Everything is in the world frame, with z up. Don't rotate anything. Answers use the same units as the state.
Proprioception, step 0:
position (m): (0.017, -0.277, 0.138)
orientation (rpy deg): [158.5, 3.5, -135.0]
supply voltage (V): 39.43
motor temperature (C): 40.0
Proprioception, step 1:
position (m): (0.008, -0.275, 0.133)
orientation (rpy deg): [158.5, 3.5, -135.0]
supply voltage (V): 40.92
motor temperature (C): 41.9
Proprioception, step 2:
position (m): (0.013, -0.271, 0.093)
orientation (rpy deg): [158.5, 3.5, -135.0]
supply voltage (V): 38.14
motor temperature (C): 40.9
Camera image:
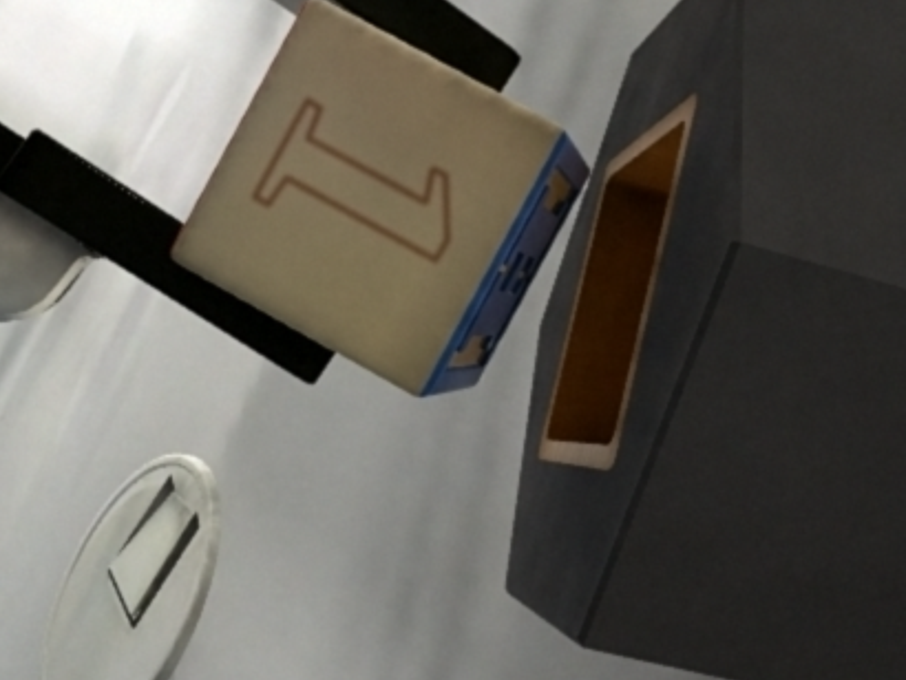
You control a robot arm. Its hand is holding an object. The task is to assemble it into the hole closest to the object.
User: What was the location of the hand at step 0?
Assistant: (0.017, -0.277, 0.138)
